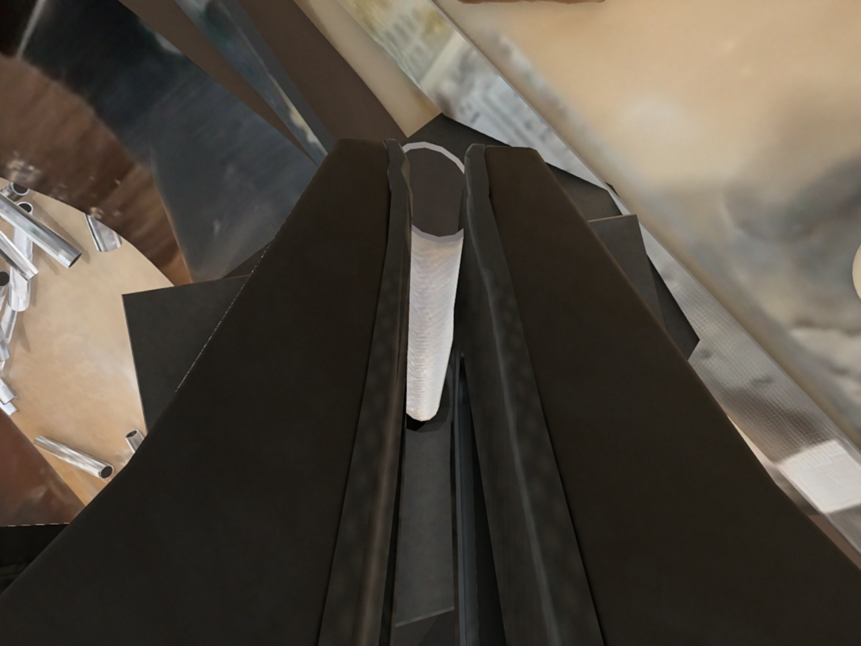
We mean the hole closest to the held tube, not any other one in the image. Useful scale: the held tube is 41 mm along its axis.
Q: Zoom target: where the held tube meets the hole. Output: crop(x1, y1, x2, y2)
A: crop(270, 230, 550, 510)
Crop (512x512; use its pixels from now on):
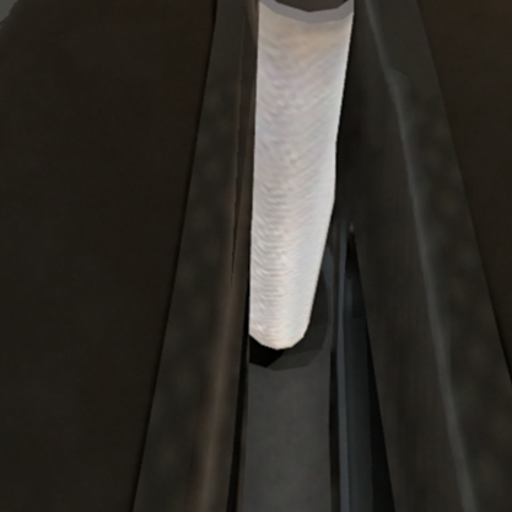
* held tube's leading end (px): (271, 301)
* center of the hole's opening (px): (271, 273)
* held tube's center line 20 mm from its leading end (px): (279, 165)
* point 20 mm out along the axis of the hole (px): (370, 234)
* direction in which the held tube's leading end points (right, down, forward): [-0.04, 0.42, 0.91]
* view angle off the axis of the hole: 15.9°
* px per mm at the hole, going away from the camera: 15.0
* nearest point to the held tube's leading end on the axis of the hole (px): (280, 269)
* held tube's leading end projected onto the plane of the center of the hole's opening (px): (261, 304)
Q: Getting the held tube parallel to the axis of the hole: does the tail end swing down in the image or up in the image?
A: down
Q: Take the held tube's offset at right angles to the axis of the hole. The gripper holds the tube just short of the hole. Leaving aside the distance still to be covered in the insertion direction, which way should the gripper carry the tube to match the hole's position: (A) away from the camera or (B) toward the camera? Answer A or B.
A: A
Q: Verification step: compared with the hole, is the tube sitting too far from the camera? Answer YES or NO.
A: NO
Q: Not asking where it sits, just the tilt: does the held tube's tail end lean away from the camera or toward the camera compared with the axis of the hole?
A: toward
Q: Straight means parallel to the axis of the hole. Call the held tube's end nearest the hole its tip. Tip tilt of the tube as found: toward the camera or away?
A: As found, the tip is tilted 7.3° away from the camera.
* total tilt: 20.2°
